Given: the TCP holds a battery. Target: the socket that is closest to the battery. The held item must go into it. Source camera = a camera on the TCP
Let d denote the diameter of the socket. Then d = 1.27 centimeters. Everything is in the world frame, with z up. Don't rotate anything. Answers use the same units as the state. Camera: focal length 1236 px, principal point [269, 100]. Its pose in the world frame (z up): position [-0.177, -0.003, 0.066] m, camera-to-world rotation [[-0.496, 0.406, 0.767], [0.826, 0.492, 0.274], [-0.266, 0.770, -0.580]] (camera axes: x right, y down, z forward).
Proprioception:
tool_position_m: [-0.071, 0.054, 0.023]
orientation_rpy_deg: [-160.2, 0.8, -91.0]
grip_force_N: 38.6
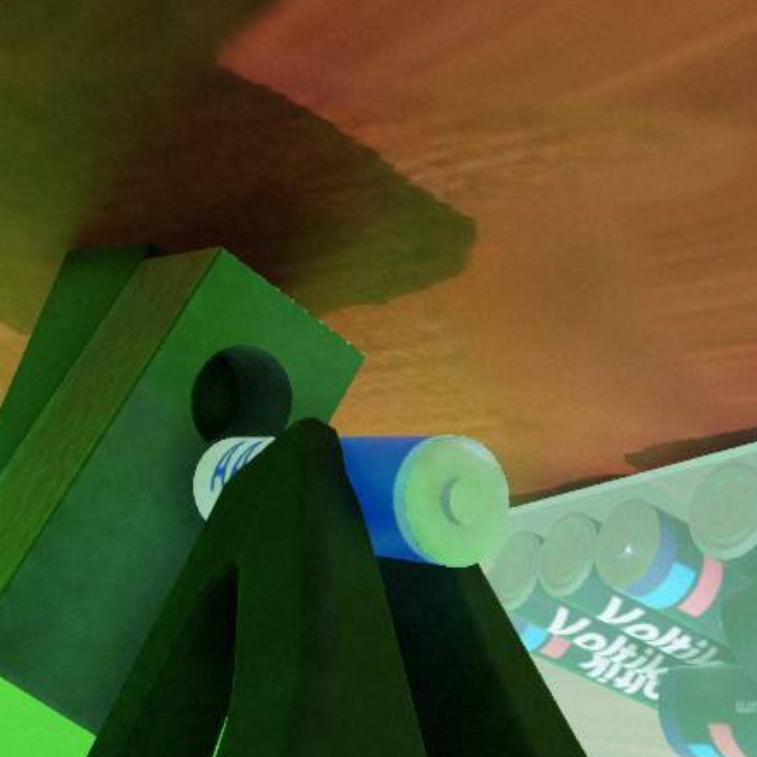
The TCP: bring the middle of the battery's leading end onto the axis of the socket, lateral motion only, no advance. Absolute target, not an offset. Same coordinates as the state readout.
[-0.074, 0.052, 0.014]

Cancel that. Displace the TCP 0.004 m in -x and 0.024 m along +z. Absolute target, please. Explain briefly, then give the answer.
Now at [-0.071, 0.054, 0.023]
Move by [-0.004, 0.000, 0.024]
x: -0.071 - 0.004 = -0.075
y: 0.054 + 0.000 = 0.054
z: 0.023 + 0.024 = 0.047
So: [-0.075, 0.054, 0.047]
